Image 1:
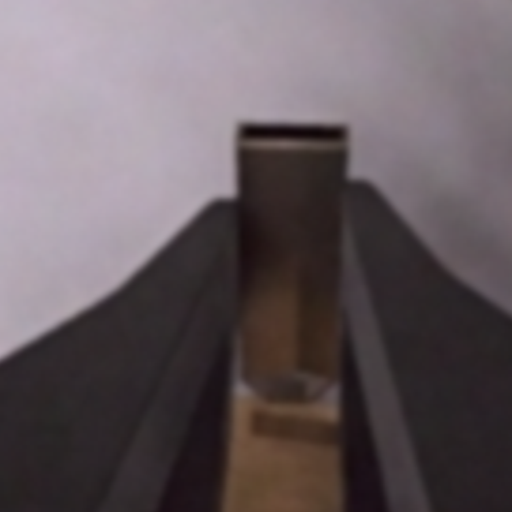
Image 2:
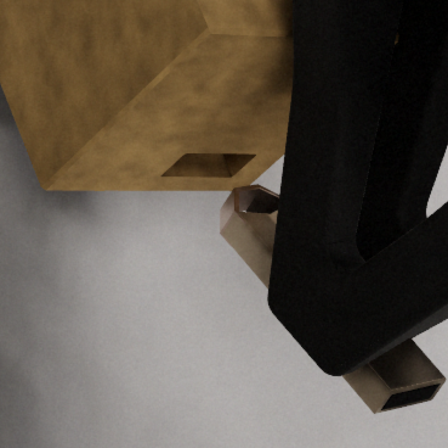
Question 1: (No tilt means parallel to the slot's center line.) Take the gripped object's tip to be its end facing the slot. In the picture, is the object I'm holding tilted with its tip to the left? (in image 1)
No

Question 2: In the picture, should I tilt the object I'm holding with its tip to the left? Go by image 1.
Yes

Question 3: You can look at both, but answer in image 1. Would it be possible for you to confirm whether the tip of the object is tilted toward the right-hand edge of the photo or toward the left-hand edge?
It is tilted toward the right-hand edge.

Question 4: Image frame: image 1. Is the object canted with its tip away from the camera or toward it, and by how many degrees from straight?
Tip away from the camera, 15°

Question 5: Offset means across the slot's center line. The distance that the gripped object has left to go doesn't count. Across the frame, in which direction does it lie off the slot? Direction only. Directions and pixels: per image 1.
left

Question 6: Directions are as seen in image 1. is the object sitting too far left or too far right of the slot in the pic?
too far left

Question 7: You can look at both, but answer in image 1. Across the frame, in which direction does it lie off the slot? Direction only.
left
